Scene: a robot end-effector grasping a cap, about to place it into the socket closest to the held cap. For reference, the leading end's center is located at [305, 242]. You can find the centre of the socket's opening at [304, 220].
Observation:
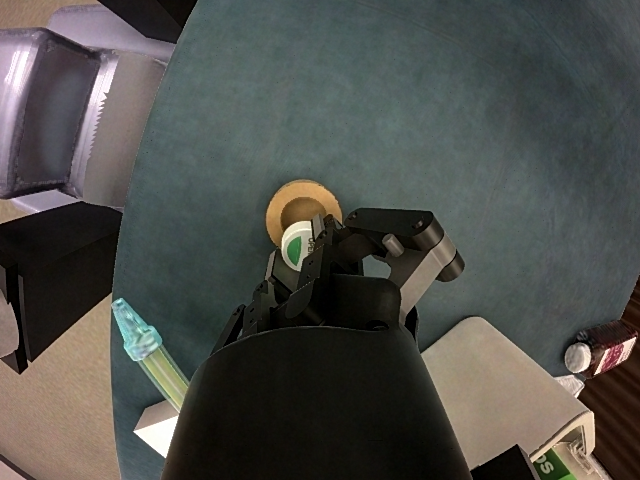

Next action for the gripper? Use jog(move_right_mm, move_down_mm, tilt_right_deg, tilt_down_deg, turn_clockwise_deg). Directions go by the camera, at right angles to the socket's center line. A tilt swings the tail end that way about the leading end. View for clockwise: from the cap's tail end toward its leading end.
jog(-0.3, -14.4, 0, -9, 0)
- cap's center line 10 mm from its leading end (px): [305, 248]
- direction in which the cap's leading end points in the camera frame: [-0.07, -0.39, 0.92]

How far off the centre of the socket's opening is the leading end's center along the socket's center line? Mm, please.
Hard to tell when looking along the axis: about 0 to 20 mm. A side view would help.
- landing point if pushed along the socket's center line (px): [304, 241]
